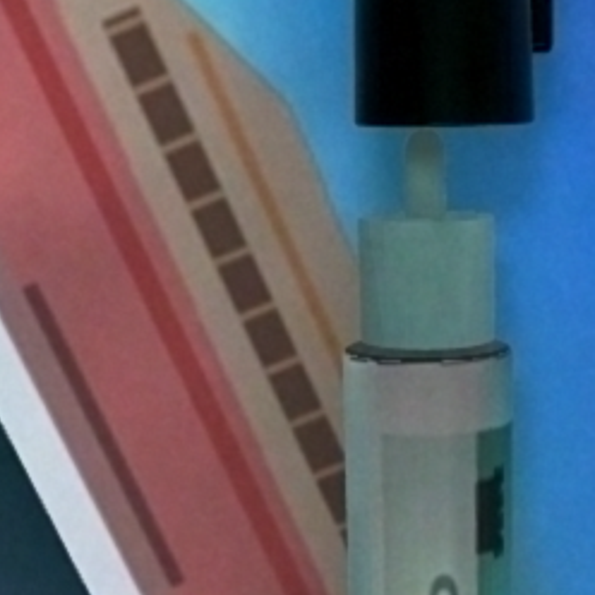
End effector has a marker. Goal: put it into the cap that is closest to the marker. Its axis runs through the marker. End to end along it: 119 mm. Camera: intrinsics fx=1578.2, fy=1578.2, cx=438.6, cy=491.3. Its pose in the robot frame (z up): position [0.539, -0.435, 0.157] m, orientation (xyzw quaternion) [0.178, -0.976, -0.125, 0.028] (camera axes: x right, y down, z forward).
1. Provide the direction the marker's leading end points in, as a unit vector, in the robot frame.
[0.36, -0.93, -0.01]

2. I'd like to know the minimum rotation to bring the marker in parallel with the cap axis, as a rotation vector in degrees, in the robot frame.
[-1, 0, 0]

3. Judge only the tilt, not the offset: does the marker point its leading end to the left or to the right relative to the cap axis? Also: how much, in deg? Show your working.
Leading end at (424, 128)
30 mm back along its center line: (429, 452)
If it were straight, that would be at (430, 451)
The difference has a component of 1.7 px to the left
At about 10.51 px/mm, that's 1.7 / 10.51 = 0.2 mm
Its tail end leans asin(0.2 / 30) = 0° that way
Answer: 0 deg
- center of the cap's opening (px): (444, 124)
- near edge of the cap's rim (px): (445, 126)
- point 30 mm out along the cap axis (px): (449, 447)
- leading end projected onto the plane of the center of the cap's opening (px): (424, 124)
